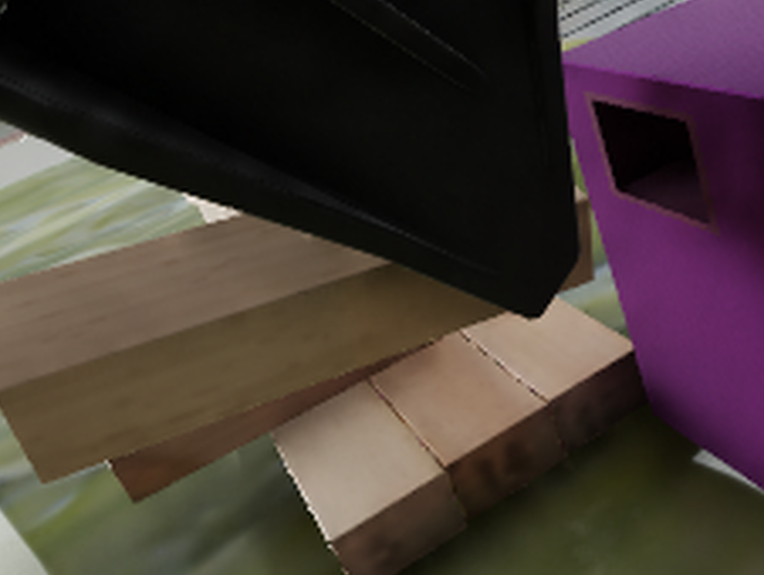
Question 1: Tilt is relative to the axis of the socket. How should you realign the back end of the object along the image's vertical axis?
Tilt it down
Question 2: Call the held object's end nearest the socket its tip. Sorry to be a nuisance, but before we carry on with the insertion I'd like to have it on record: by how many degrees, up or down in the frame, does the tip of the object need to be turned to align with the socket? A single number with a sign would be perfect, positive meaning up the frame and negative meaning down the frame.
+8.3°
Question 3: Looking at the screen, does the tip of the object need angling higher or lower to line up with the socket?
Higher
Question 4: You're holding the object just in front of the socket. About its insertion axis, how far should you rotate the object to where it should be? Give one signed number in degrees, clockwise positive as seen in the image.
-12.4°
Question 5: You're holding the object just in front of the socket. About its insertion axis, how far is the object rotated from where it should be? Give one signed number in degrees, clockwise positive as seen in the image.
+12.4°
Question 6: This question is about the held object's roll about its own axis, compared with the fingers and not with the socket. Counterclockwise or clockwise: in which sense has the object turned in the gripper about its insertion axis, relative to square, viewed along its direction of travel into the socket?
Clockwise
